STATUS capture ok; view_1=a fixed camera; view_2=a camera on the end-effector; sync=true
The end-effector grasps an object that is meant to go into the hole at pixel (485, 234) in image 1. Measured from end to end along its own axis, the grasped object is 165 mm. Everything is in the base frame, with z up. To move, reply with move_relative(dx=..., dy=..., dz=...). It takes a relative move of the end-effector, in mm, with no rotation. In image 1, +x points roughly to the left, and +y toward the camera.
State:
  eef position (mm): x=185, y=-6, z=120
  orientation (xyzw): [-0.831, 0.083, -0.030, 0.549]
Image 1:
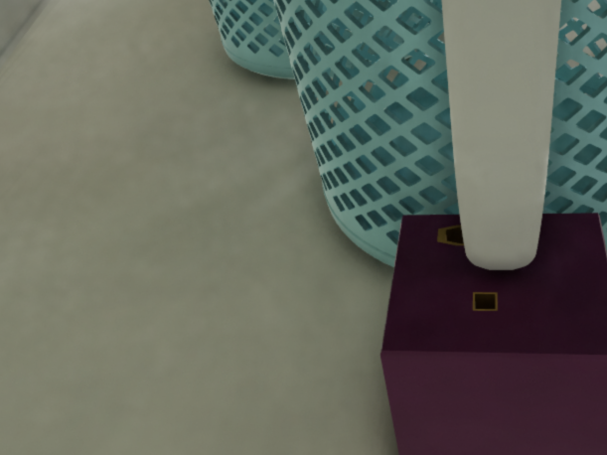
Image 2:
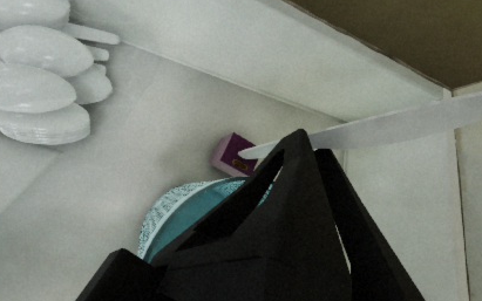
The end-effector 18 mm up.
move_relative(dx=0, dy=0, dz=18)
